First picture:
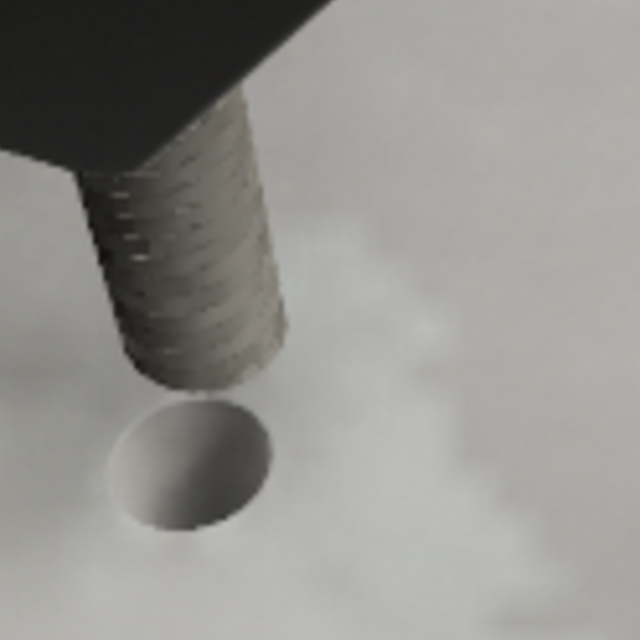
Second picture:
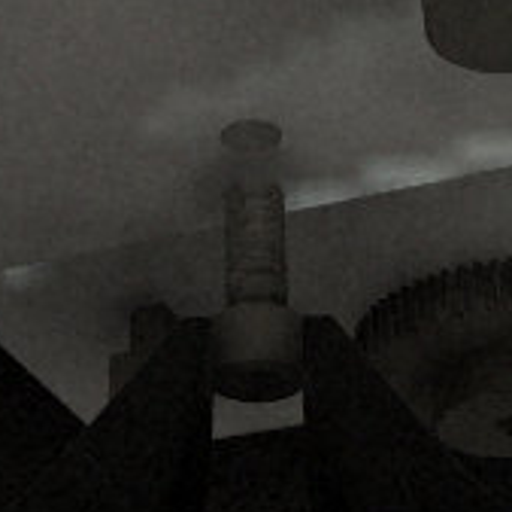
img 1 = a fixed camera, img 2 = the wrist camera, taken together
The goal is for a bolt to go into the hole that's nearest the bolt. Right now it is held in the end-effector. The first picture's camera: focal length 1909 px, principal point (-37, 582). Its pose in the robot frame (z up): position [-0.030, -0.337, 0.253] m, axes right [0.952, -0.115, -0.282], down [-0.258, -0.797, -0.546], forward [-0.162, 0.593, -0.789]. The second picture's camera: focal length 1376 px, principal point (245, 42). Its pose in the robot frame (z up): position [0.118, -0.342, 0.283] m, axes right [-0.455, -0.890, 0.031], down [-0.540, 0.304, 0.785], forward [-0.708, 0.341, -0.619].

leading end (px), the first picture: (204, 334)
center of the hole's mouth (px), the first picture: (189, 461)
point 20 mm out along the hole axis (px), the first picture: (109, 210)
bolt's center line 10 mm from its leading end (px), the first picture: (170, 191)
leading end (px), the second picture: (254, 193)
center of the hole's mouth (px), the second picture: (250, 138)
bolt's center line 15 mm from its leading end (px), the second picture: (256, 289)
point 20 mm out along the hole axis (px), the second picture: (255, 259)
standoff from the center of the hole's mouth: 11 mm
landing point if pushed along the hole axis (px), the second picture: (251, 125)
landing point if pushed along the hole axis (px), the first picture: (242, 469)

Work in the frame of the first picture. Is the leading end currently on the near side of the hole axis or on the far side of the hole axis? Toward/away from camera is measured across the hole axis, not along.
near side

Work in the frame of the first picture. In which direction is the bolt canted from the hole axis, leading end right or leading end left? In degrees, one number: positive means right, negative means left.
-1

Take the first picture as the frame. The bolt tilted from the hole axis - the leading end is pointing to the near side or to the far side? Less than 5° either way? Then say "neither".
neither
